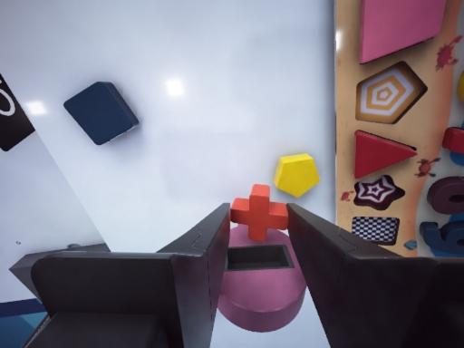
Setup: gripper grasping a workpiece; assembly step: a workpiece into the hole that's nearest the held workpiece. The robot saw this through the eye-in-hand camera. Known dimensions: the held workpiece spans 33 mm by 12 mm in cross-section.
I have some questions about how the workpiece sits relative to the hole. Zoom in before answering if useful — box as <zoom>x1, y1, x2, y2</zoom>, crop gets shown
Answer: <zoom>200, 170, 330, 300</zoom>
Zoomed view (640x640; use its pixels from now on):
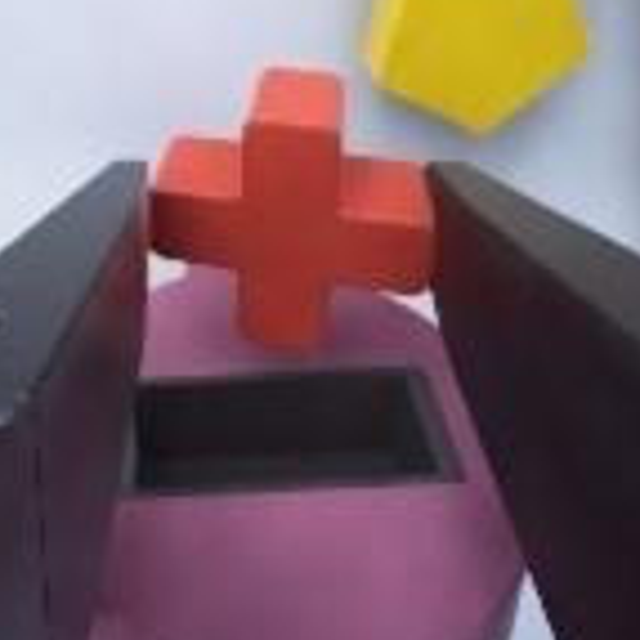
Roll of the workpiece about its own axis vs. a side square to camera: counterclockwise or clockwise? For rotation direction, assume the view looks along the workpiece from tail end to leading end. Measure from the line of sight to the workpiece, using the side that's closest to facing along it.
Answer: Clockwise
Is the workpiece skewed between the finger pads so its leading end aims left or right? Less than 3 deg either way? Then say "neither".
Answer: neither
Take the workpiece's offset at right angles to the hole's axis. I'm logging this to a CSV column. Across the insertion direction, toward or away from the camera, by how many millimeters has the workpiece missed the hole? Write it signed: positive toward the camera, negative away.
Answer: -8.4
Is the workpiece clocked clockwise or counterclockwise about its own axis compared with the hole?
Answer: Clockwise
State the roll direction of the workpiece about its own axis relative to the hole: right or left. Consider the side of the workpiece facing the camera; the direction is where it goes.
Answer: Left
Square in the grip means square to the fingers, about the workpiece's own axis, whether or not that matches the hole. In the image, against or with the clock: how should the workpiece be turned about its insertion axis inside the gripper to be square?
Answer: against the clock
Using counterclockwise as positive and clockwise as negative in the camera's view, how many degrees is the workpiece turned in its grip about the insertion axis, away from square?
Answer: -11°
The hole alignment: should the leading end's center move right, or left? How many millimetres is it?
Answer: 0.0 mm
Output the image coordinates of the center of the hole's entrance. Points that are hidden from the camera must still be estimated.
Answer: (277, 427)
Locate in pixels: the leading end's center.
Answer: (283, 313)
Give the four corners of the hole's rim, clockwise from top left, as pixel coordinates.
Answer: (132, 386), (403, 373), (440, 474), (133, 489)
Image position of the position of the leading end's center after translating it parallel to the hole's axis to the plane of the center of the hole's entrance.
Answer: (280, 375)
